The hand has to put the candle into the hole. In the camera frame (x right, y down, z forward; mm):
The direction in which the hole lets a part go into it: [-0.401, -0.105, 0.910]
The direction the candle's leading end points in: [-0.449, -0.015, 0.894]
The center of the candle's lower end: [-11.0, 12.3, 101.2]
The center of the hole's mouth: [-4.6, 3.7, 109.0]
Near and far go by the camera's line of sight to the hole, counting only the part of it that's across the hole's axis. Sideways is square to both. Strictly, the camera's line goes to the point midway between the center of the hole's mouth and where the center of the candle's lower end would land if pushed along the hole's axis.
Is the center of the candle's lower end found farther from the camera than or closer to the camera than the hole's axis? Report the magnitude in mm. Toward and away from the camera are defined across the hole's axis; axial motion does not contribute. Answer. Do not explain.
4.2 mm closer

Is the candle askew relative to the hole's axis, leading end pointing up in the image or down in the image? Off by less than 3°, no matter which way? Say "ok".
down

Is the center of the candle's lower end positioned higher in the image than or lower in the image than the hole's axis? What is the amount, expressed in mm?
11.3 mm lower

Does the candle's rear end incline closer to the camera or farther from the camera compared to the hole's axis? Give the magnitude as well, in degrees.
0.2° farther
